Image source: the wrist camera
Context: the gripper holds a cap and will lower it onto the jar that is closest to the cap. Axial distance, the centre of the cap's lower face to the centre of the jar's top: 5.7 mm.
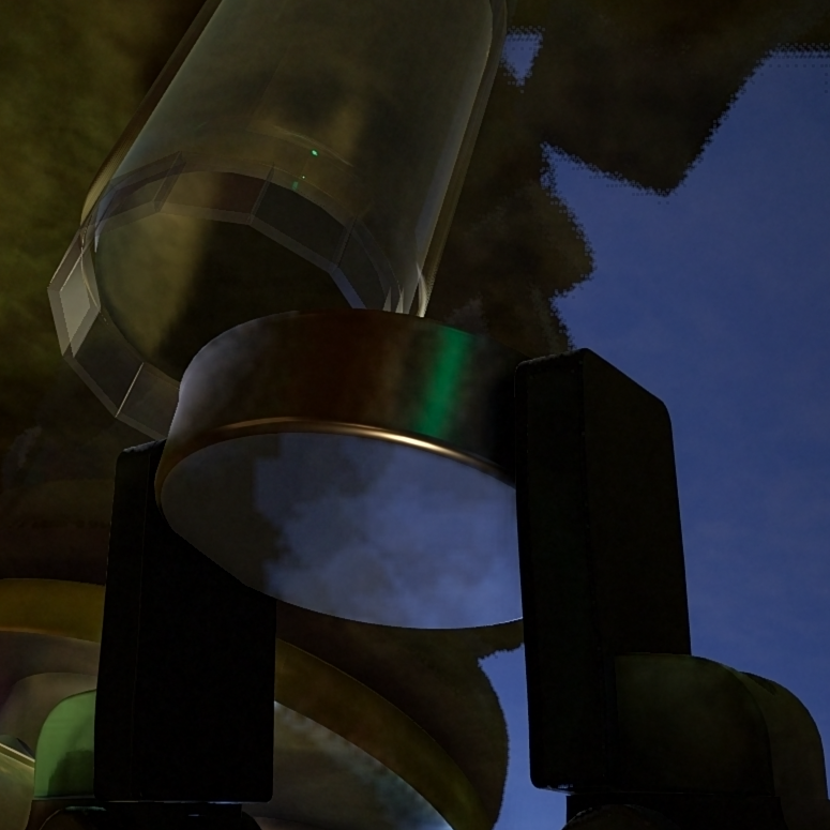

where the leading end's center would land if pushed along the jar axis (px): (397, 398)
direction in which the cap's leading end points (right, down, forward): [0.20, -0.84, 0.49]

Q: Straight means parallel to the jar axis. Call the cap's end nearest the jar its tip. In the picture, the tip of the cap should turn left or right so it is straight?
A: right
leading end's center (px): (386, 435)
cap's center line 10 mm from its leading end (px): (368, 518)
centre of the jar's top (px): (215, 349)

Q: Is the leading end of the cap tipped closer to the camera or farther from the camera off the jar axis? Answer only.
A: closer
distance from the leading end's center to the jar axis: 20.7 mm
